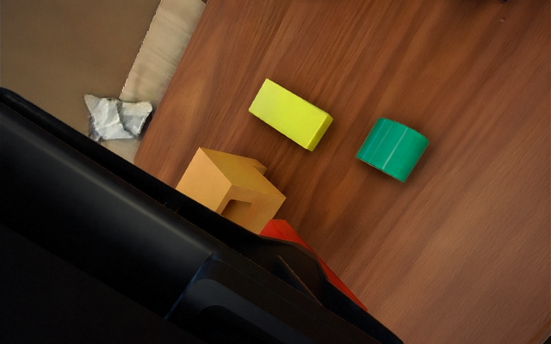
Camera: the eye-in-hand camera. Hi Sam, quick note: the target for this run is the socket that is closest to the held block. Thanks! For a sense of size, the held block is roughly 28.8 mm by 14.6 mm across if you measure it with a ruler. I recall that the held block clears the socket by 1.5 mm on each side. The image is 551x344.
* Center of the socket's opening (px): (227, 223)
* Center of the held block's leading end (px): (263, 237)
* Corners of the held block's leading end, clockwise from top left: (269, 218), (284, 218), (257, 255), (241, 257)
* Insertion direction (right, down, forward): [-0.58, -0.52, 0.63]
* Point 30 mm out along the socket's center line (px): (256, 261)
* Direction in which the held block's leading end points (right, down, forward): [-0.60, -0.58, 0.55]
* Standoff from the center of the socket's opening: 17 mm
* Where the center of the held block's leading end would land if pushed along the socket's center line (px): (247, 218)
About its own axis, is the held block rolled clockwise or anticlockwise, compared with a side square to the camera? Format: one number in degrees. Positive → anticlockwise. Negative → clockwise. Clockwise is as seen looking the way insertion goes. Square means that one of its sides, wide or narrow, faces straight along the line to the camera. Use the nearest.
29.0
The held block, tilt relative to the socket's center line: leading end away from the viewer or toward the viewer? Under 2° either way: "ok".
Toward
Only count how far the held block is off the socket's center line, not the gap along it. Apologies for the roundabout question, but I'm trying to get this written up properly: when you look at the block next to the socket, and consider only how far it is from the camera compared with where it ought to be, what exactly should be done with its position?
Move it closer to the camera
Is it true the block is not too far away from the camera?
No
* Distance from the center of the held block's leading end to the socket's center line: 13 mm
